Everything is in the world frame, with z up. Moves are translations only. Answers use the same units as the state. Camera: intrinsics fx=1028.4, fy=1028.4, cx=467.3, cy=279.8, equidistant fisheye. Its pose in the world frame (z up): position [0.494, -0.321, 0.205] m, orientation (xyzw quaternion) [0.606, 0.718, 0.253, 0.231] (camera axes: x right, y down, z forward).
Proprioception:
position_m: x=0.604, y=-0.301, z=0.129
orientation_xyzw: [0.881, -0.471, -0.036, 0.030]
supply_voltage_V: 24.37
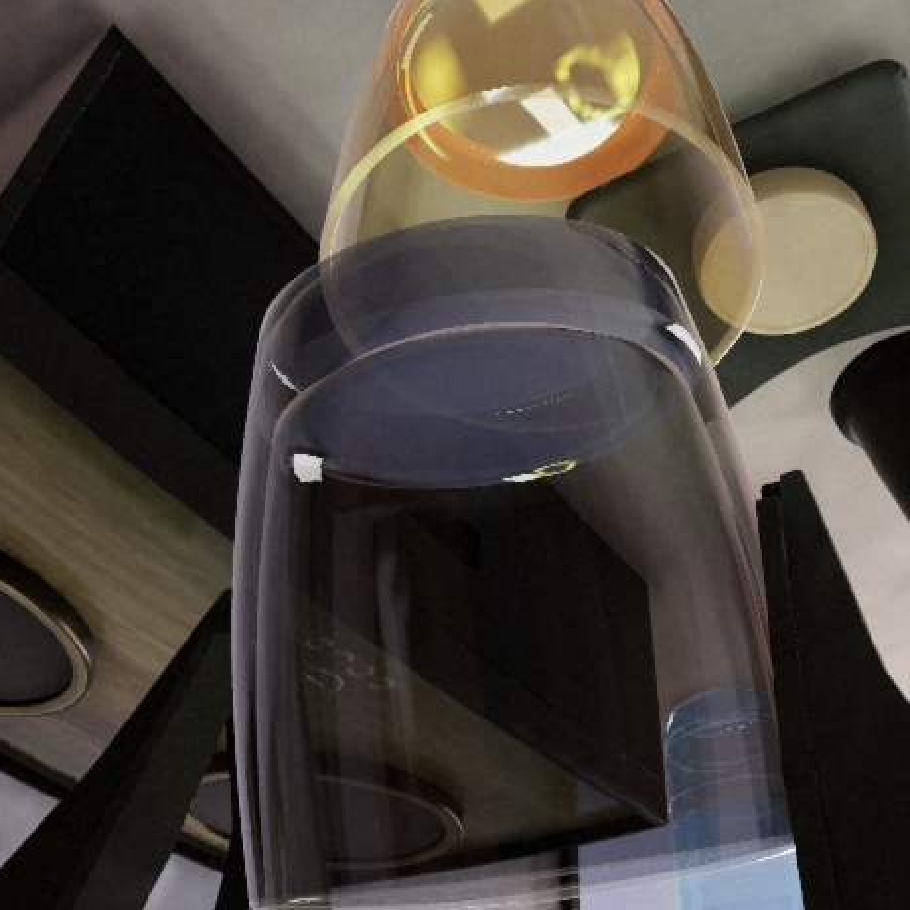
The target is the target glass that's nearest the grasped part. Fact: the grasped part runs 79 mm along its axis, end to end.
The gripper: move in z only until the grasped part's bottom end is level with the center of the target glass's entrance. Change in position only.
x=0.000, y=0.000, z=-0.013
